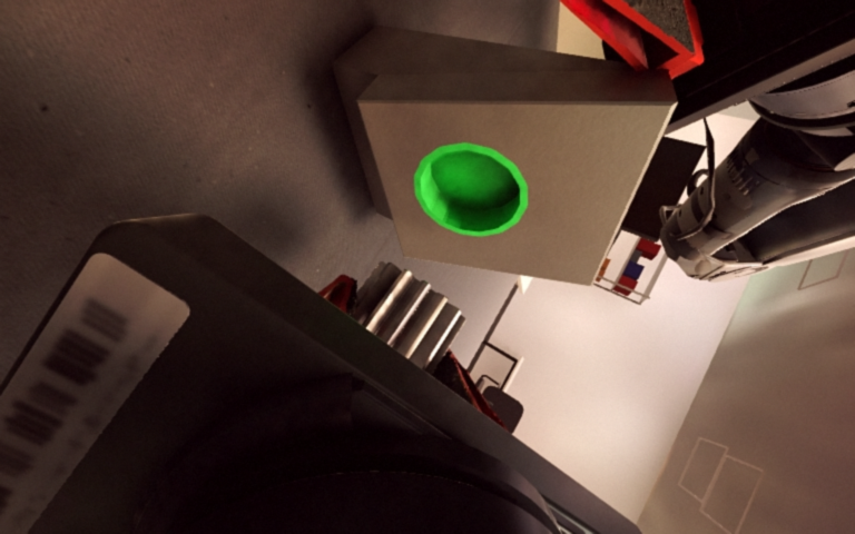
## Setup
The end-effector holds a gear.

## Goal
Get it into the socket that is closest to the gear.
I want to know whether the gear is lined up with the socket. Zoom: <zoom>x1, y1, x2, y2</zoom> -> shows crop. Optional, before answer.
<zoom>360, 60, 640, 340</zoom>
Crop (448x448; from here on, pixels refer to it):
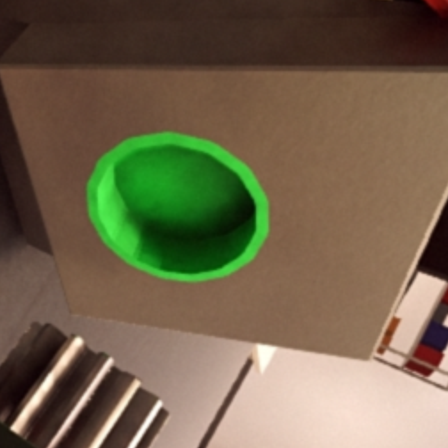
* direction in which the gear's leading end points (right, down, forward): [0.56, -0.79, 0.27]
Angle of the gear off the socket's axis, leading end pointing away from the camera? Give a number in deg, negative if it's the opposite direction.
-18
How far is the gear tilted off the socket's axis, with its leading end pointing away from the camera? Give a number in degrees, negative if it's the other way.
-18
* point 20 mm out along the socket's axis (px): (155, 269)
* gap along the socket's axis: 41.4 mm
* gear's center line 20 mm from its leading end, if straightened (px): (73, 441)
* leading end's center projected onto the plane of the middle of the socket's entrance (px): (141, 259)
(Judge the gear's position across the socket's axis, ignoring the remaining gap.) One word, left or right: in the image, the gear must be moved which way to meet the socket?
right
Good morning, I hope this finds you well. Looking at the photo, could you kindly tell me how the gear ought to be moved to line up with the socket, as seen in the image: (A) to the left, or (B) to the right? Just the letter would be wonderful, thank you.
B
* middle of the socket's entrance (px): (173, 216)
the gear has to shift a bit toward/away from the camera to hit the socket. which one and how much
toward, 20.1 mm
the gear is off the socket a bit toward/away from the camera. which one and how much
away, 20.1 mm
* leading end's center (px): (99, 371)
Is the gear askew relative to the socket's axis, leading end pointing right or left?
right
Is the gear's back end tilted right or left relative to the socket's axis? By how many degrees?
left, 14°
